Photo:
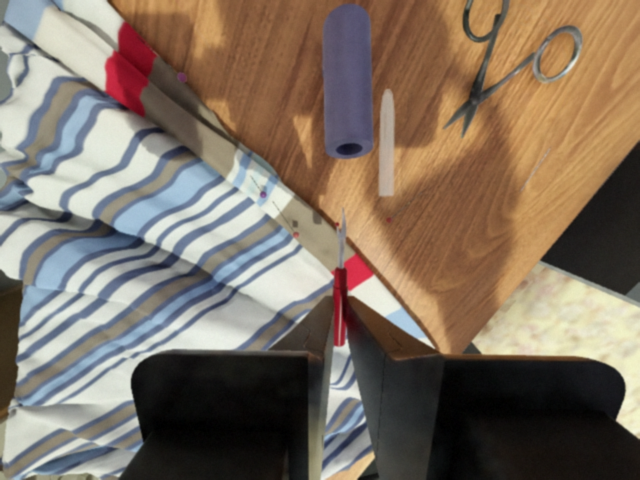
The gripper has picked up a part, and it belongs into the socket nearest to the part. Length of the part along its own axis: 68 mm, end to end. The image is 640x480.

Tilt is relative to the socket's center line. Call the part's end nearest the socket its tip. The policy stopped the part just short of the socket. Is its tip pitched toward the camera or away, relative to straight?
Its tip is pitched toward the camera.

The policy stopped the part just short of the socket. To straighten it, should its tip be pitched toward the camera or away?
Its tip should be pitched away from the camera.

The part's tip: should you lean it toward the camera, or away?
away

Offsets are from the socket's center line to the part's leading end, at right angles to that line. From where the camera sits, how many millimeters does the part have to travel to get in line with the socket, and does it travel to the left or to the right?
3.0 mm, to the right

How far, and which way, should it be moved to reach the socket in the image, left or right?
3.0 mm right

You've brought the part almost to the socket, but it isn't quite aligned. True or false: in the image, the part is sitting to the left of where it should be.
True

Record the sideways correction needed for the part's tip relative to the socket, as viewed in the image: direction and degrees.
Left, 3°

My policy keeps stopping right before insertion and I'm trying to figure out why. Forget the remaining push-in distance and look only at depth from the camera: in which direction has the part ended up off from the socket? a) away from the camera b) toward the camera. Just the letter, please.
b

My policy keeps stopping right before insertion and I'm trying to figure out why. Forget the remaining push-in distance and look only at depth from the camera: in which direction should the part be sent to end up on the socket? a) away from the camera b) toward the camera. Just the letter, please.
a
